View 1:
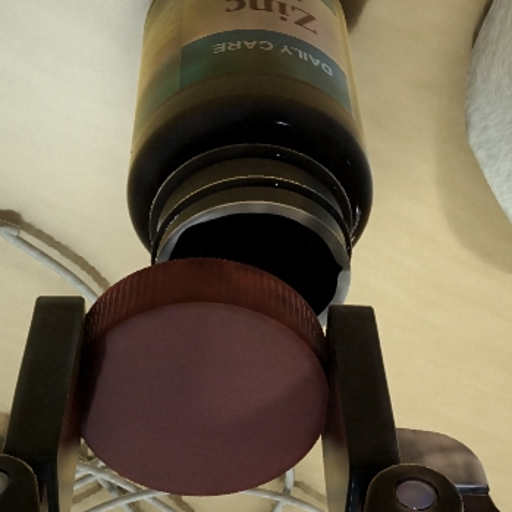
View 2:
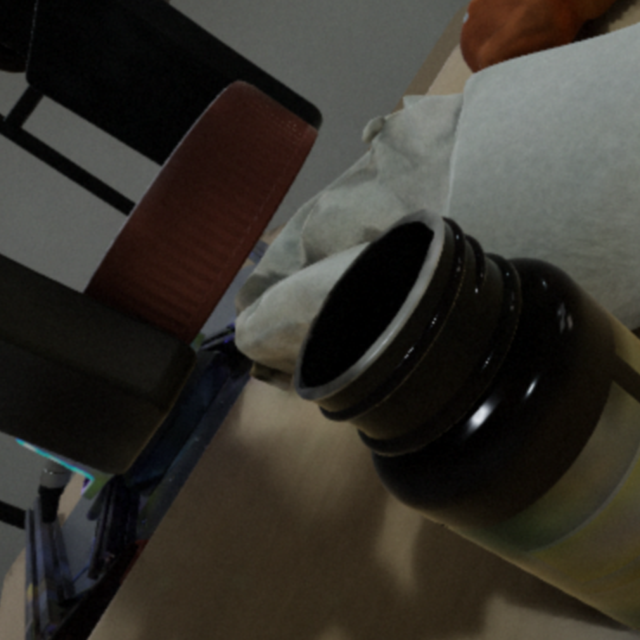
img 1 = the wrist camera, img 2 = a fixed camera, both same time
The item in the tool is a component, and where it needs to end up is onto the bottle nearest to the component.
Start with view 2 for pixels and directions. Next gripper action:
Tilt the component's back end 4° up in the image and 5° toward the camera, pivoting on its leading end. Shift the component 6.5 mm up in the image and 5.8 mm away from the camera. Then slide it straight on.

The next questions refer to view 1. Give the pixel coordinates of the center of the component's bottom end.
(201, 360)

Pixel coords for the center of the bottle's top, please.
(252, 281)

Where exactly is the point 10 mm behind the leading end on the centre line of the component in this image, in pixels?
(200, 402)

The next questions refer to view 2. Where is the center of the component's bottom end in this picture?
(231, 263)

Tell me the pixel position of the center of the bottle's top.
(362, 298)

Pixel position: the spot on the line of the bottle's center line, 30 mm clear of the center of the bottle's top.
(186, 172)

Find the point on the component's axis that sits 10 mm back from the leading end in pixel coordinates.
(158, 221)

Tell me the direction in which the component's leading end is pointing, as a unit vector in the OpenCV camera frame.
[0.78, 0.50, 0.37]

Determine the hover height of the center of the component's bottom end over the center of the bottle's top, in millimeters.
19.3 mm

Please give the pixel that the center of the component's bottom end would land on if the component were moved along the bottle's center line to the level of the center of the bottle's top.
(348, 341)

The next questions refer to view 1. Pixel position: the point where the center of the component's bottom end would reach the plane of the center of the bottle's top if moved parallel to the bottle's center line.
(202, 280)
